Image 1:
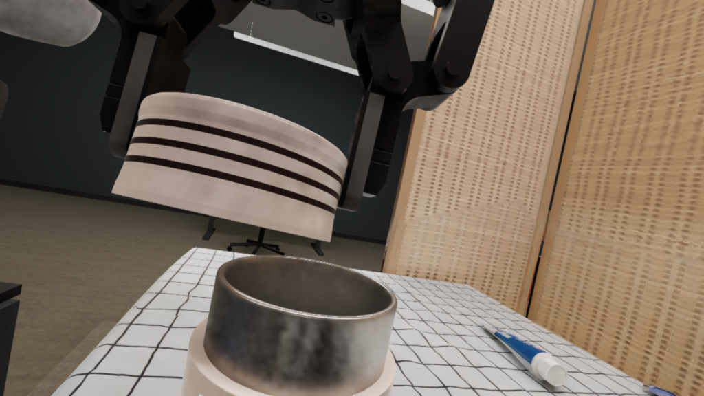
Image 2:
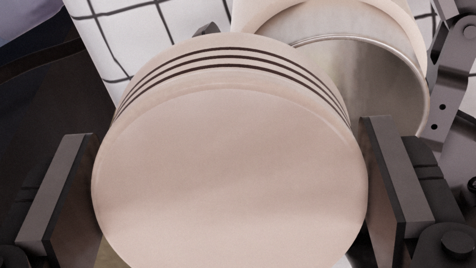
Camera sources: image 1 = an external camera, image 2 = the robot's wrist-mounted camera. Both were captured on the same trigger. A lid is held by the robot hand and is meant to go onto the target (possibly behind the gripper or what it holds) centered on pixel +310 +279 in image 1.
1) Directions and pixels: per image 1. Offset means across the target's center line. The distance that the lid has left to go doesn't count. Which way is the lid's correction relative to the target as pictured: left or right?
Right
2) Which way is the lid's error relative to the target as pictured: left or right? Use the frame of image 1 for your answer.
Left
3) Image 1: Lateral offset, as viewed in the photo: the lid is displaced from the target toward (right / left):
Left
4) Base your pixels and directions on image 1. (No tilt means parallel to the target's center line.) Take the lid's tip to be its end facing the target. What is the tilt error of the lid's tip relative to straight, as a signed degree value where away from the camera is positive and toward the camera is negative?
-9°
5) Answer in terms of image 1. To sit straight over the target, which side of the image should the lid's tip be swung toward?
Right
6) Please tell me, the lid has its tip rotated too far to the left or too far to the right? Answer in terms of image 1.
Too far to the left.
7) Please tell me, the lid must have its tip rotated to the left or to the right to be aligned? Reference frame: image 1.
To the right.
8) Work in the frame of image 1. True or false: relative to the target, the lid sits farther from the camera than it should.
True
